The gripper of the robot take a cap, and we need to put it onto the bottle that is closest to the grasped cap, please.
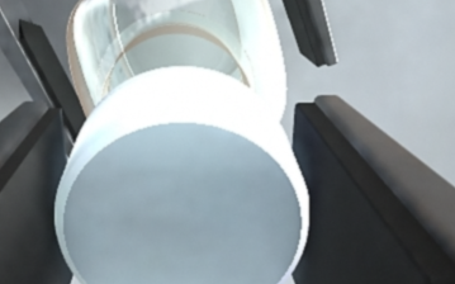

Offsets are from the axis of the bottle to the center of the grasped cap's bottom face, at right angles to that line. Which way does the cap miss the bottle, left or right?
right
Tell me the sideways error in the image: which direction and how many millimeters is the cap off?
Right, 1 mm
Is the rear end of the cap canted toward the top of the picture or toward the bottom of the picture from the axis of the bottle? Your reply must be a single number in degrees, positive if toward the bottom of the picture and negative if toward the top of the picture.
7
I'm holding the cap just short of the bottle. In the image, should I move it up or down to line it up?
up
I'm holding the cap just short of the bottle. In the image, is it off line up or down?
down
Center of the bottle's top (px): [176, 112]
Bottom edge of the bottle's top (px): [176, 185]
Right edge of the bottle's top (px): [254, 112]
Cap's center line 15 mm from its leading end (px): [182, 213]
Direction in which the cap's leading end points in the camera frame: [0.01, -0.47, 0.88]
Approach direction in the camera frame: [-0.01, -0.36, 0.93]
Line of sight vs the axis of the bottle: 14 deg
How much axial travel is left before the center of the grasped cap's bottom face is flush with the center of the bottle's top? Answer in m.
Unclear from nearly end-on: probably 0.014 to 0.027 m. A side view would settle it.
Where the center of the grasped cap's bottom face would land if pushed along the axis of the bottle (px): [180, 134]
